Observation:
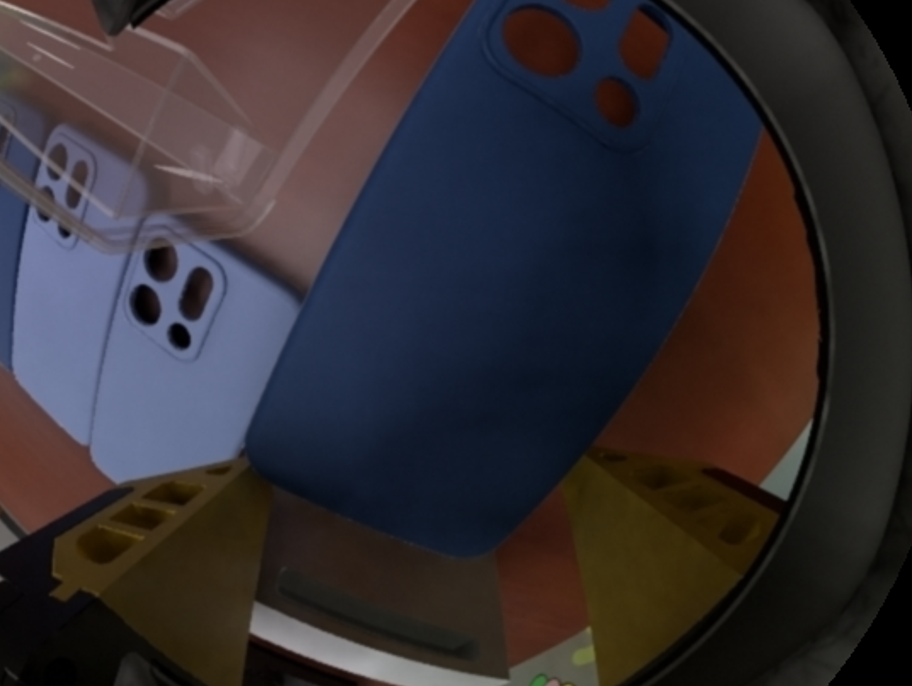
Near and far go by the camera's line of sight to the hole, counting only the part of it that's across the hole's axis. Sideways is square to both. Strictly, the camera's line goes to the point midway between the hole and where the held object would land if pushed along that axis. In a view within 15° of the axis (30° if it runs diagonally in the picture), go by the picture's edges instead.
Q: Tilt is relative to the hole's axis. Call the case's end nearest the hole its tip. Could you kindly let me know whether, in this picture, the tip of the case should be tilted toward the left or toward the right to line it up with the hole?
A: The tip should be tilted toward the left.
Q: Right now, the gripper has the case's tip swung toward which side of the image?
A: Right
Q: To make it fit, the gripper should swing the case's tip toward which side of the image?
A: Left
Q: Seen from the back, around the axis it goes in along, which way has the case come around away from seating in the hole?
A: Counterclockwise
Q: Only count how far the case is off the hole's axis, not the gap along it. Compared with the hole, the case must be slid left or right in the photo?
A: Right
